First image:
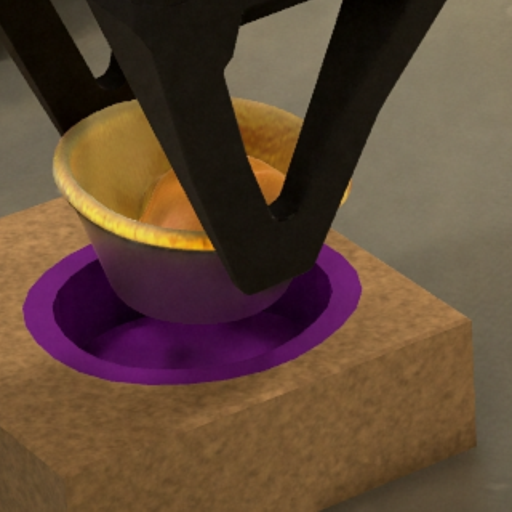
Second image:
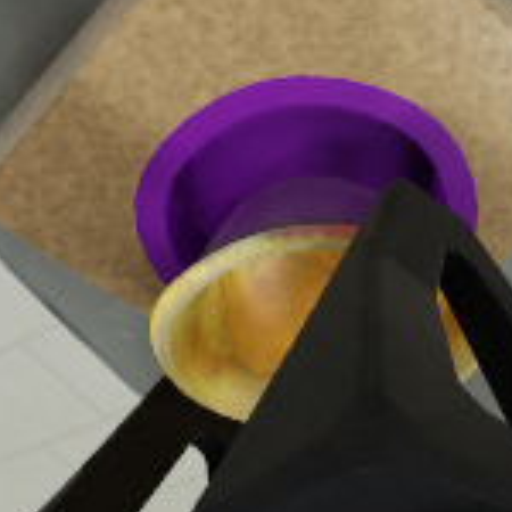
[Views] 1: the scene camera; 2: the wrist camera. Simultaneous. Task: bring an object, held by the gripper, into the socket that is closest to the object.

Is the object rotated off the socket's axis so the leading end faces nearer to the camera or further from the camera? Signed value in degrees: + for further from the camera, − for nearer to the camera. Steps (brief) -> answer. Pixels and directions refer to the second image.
If it were straight, the object would be seen about 39° from end-on
It's seen about 45° from end-on
Its back end leans 45 - 39 = 6° further from the camera, so its leading end points nearer to the camera
=> -6
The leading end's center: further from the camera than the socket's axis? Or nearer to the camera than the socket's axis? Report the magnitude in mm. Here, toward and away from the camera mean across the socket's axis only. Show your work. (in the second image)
The second image: leading end at (313, 241), socket at (308, 225)
The first image: leading end at (199, 284), socket at (192, 299)
Let g be the gap along the axis, d the offset away from the second image's camera, and s the offset to the right in the second image
s ≈ 0.7 mm
In the second image it looks 2.7 mm out along the axis: 0.62 g + 0.78 d = 2.7
In the first image it looks 2.6 mm out along the axis: 0.87 g - 0.12 d + 0.47 s = 2.6
Solving: g = 2.8 mm, d = 1.2 mm
=> Further, 1.2 mm
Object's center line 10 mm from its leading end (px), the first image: (200, 234)
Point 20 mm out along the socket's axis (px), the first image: (185, 199)
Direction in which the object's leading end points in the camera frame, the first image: [-0.05, 0.88, 0.46]
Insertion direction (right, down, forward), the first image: [0.04, 0.89, 0.45]
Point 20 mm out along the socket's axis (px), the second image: (315, 304)
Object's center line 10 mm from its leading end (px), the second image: (317, 283)
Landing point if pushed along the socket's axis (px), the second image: (312, 231)
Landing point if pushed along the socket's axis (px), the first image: (200, 298)
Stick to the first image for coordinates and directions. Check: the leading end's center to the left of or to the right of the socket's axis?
Right
